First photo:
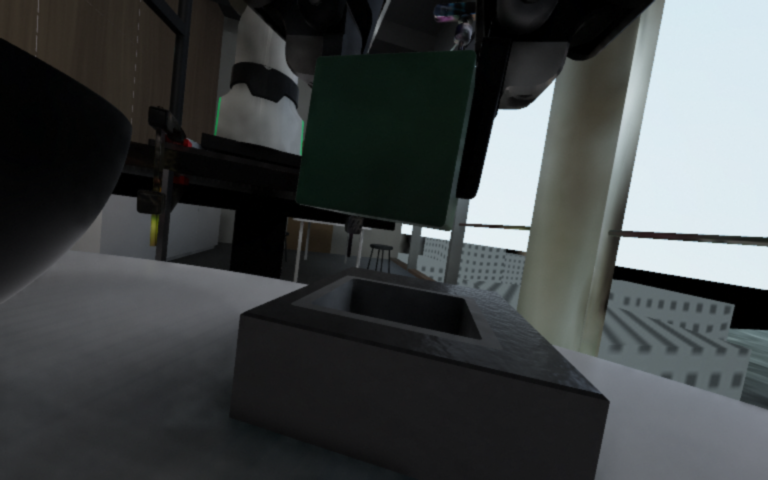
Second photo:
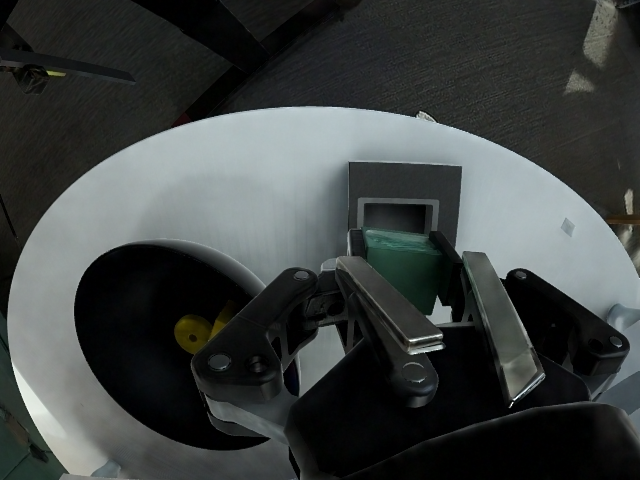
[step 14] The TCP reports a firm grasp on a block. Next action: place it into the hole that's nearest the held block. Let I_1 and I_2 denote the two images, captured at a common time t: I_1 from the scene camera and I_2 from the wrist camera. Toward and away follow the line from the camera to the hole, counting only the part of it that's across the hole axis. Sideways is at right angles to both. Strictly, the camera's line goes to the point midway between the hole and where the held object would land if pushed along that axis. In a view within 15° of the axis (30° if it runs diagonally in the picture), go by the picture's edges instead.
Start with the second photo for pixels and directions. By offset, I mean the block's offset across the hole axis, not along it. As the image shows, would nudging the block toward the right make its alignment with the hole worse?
No
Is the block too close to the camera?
No.
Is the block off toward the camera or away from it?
away
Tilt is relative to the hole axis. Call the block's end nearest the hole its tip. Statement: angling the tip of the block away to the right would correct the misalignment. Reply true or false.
true
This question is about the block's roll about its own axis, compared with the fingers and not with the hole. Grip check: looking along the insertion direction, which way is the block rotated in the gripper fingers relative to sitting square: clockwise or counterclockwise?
Clockwise
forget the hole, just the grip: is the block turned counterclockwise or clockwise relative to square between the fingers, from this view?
clockwise
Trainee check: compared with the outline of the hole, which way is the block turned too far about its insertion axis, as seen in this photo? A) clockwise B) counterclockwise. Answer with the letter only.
A
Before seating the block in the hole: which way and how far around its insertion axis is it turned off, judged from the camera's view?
clockwise 6.6°
